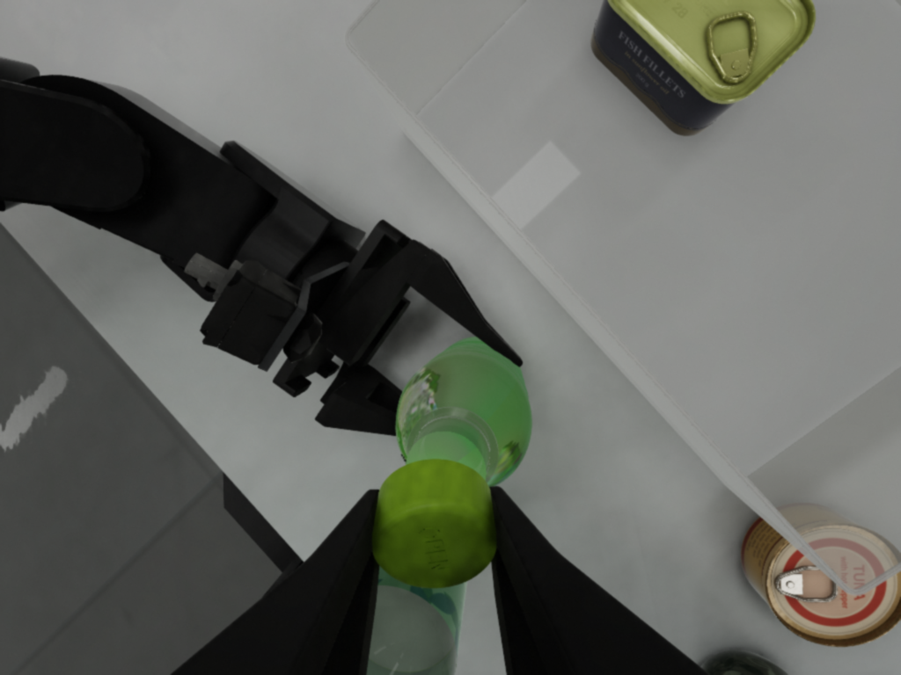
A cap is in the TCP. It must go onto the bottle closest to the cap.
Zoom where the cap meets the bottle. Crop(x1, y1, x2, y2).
crop(320, 380, 540, 600)
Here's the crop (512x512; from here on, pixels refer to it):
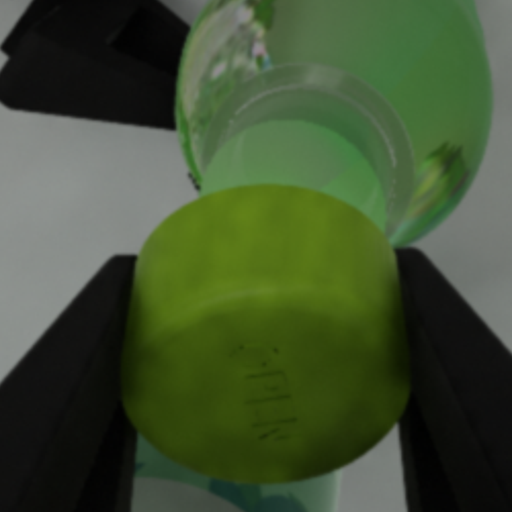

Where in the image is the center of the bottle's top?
x=290, y=212

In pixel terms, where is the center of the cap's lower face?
x=267, y=287

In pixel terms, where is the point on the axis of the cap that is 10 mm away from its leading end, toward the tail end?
x=266, y=364

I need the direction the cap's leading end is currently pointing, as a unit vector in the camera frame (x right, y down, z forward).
[-0.03, -0.42, 0.91]

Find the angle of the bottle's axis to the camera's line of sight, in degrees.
25°

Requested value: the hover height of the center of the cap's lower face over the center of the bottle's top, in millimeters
20 mm

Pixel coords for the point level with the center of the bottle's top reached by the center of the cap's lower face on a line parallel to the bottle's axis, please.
x=292, y=214

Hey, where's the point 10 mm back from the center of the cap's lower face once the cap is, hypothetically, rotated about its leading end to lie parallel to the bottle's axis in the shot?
x=250, y=335

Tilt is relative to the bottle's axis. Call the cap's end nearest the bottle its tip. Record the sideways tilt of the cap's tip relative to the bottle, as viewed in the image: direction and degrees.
Left, 15°

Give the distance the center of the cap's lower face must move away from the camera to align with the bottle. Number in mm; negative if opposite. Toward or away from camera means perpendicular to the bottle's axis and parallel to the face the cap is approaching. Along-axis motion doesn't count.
0

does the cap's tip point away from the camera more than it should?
no

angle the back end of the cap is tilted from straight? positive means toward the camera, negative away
-17°
